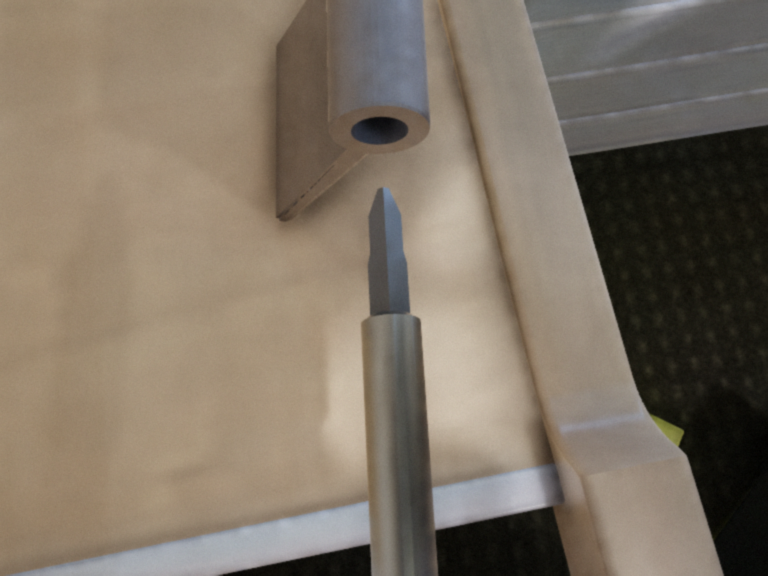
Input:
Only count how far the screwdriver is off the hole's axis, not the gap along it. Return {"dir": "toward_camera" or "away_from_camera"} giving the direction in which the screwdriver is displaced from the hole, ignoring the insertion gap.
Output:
{"dir": "toward_camera"}
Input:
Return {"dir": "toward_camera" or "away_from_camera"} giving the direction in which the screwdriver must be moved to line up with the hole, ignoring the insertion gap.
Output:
{"dir": "away_from_camera"}
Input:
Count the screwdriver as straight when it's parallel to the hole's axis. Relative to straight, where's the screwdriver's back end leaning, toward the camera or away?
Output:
It's leaning toward the camera.
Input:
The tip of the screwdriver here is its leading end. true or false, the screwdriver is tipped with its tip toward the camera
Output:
false
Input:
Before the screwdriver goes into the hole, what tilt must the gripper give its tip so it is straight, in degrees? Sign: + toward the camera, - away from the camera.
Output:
+2°
